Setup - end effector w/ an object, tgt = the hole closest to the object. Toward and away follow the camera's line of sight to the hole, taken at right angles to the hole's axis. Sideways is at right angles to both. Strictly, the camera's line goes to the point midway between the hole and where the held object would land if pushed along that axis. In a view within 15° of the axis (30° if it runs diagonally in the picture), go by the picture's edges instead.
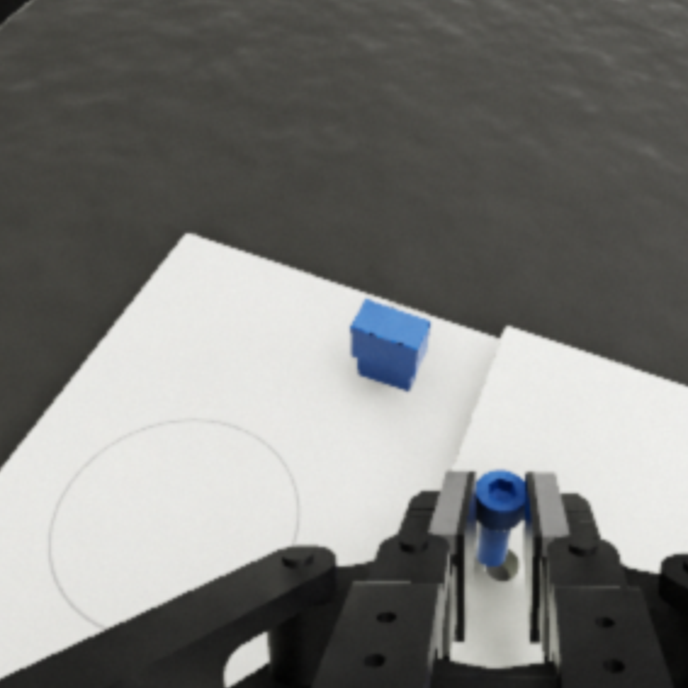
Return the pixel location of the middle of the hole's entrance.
[502, 563]
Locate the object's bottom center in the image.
[490, 555]
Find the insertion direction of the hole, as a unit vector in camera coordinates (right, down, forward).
[-0.16, 0.51, 0.85]
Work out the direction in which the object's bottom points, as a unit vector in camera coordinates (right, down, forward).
[-0.10, 0.70, 0.71]
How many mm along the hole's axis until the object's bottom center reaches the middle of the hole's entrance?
2 mm
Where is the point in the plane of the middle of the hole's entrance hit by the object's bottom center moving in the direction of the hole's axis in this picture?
[489, 558]
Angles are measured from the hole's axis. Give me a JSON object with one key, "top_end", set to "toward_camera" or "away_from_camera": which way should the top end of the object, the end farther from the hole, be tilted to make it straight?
{"top_end": "toward_camera"}
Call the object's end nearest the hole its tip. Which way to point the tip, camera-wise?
Away from the camera.
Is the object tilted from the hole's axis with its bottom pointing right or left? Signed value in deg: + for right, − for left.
9
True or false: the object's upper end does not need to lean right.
false
